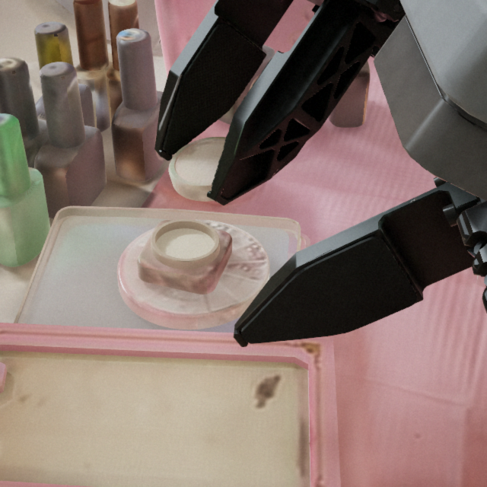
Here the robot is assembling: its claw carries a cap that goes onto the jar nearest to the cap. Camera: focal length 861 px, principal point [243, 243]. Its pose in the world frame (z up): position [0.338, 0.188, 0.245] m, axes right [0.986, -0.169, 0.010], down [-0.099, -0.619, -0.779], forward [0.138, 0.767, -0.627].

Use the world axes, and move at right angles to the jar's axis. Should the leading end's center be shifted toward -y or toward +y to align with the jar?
-y

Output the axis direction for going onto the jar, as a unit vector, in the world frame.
[0.00, 0.00, -1.00]

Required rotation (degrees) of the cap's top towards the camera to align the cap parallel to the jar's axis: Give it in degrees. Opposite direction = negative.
-3

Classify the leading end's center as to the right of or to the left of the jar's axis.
right

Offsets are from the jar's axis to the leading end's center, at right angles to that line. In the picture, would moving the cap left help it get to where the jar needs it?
Yes

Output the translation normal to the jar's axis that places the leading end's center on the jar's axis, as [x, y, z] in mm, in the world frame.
[-11.9, -6.5, 0.0]

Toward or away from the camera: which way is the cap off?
Away from the camera

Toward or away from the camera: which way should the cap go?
Toward the camera

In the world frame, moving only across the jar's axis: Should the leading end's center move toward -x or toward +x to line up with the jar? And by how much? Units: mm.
-x, 11.9 mm

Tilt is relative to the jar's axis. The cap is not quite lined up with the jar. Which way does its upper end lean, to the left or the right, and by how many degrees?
To the left, 11°

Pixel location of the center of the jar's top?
[184, 239]

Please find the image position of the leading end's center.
[213, 174]

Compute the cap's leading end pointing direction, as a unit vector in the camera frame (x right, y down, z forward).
[0.17, 0.73, 0.66]

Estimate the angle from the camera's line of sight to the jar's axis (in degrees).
51 deg

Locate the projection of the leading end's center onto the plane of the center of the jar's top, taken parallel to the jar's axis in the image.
[214, 225]
